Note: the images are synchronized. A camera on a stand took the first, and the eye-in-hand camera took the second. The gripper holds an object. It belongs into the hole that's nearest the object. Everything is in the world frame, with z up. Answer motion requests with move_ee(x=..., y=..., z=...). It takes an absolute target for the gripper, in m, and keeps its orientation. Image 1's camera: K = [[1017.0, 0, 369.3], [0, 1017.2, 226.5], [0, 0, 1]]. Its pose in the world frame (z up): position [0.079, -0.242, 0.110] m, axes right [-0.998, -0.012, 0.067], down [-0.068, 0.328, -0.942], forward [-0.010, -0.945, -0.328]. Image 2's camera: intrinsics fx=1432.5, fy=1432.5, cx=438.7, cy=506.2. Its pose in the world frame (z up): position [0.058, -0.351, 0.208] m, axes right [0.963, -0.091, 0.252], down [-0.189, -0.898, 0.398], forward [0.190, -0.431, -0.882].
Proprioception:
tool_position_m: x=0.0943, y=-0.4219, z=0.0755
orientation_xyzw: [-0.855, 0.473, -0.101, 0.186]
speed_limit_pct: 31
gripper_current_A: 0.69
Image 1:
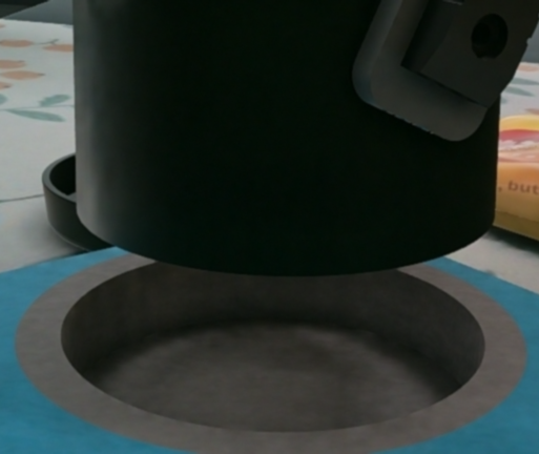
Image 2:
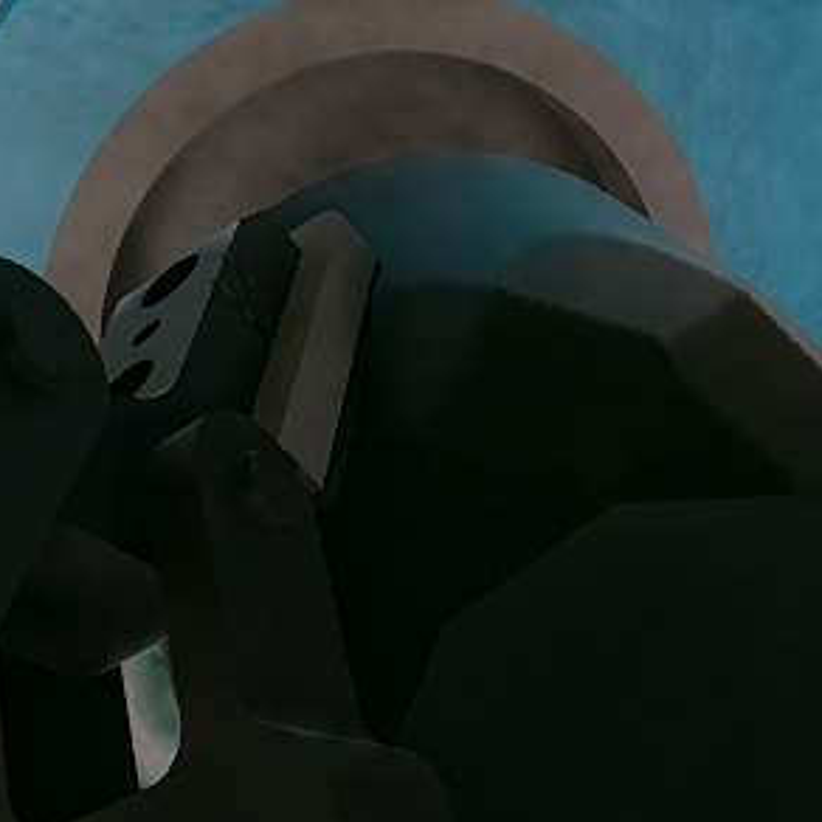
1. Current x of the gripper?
0.0943 m

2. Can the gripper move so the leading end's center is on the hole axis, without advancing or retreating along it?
move_ee(x=0.0950, y=-0.4141, z=0.0755)
